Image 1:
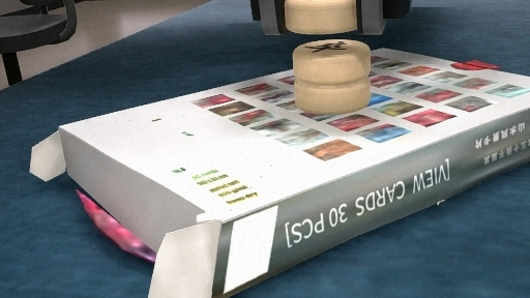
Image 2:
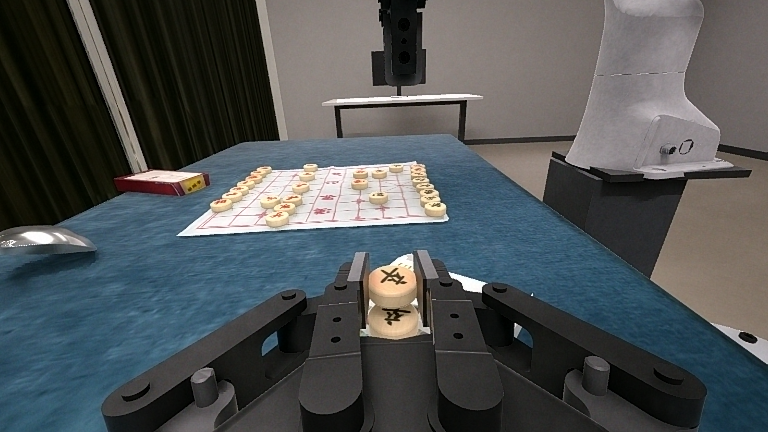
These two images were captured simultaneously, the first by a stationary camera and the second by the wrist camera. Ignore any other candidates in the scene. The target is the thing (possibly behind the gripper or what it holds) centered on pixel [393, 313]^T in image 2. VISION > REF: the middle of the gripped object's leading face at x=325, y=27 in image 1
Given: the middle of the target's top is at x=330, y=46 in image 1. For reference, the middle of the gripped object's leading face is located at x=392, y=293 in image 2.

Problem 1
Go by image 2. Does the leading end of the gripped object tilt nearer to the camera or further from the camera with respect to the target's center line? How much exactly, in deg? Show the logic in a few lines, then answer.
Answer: Leading end at x=392, y=293
10 mm back along its center line: x=392, y=277
If it were straight, that would be at x=392, y=277
The difference has a component of 0.0 px further from the camera
At about 1.18 px/mm, that's 0.0 / 1.18 = 0.0 mm
Its rear end leans asin(0.0 / 10) = 0° that way
=> 0°
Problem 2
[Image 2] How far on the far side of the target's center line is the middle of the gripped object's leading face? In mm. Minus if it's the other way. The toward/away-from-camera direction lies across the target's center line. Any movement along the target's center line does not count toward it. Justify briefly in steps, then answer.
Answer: Image 2: leading end at x=392, y=293, target at x=393, y=313
Image 1: leading end at x=325, y=27, target at x=330, y=46
Let g be the gap along the axis, d the offset away from image 2's camera, and s the offset to the right in image 2
s ≈ 0.1 mm
In image 2 it looks 9.8 mm out along the axis: 0.75 g + 0.67 d = 9.8
In image 1 it looks 6.2 mm out along the axis: 0.97 g - 0.22 d + 0.05 s = 6.2
Solving: g = 7.7 mm, d = 6.0 mm
=> 6.0
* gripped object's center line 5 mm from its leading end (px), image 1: x=325, y=11
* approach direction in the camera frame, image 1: [0.07, 0.92, 0.38]
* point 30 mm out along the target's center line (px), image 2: x=391, y=263
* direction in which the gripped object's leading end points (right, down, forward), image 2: [0.04, 0.92, 0.40]
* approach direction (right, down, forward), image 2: [0.04, 0.91, 0.40]
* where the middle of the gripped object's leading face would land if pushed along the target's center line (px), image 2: x=393, y=305
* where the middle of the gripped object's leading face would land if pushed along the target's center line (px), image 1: x=326, y=51
